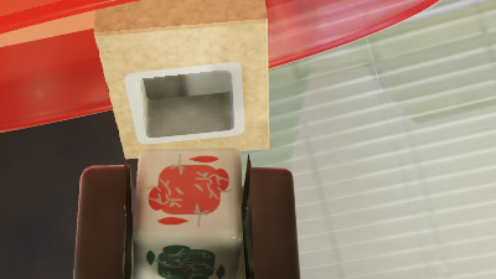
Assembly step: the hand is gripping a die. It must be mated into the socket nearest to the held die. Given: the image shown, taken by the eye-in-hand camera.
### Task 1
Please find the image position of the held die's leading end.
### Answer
(188, 173)

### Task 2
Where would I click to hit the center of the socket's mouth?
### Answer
(186, 105)

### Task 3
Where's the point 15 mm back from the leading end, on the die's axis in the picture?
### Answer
(188, 258)

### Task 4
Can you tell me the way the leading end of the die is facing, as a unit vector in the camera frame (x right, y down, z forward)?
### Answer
[0.01, -0.75, 0.66]

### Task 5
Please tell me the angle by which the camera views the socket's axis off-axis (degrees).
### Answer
50°

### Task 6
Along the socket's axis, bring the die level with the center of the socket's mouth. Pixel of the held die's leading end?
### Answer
(186, 85)

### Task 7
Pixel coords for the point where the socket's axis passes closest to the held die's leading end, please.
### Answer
(189, 193)

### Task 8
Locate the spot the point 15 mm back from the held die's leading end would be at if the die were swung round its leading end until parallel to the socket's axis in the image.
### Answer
(191, 257)

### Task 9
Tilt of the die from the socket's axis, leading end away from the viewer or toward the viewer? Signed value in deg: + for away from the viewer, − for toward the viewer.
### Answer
-1

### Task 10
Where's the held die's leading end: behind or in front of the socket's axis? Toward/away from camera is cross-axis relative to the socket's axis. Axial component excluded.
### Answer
In front

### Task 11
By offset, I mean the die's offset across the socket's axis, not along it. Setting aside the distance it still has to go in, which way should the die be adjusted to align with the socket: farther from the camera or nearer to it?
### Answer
Farther

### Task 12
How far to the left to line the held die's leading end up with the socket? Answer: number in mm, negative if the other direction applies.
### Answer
0

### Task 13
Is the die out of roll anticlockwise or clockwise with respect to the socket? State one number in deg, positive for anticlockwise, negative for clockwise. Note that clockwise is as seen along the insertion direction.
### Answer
-7

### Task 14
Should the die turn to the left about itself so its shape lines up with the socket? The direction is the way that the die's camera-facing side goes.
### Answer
Yes
